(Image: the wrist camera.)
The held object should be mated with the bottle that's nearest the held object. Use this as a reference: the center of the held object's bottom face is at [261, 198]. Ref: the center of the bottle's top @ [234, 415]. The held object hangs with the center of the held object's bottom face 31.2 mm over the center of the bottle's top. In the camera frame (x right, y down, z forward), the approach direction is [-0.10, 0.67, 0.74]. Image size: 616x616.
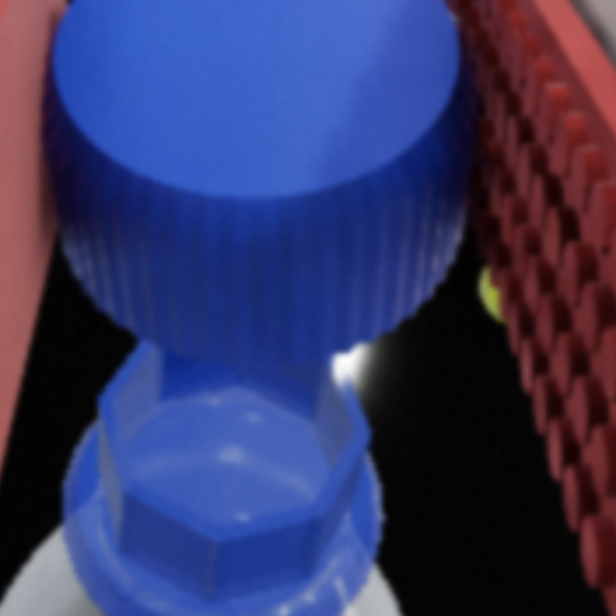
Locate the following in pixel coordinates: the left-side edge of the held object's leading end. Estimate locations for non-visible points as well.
[62, 186]

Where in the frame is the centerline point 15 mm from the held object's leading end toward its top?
[257, 54]

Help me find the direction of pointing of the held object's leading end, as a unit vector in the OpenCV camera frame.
[0.00, 0.68, 0.74]

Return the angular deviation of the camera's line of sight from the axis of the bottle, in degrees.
31°

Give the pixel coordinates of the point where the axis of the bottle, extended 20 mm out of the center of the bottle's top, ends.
[251, 285]

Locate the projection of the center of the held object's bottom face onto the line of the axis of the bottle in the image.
[262, 196]

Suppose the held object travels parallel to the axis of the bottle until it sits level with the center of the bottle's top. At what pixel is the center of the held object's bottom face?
[234, 417]

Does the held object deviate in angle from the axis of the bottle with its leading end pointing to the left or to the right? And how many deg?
right, 6°

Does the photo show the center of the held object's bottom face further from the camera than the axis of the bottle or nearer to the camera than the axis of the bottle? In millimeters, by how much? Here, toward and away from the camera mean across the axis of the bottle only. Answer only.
nearer, 0.2 mm
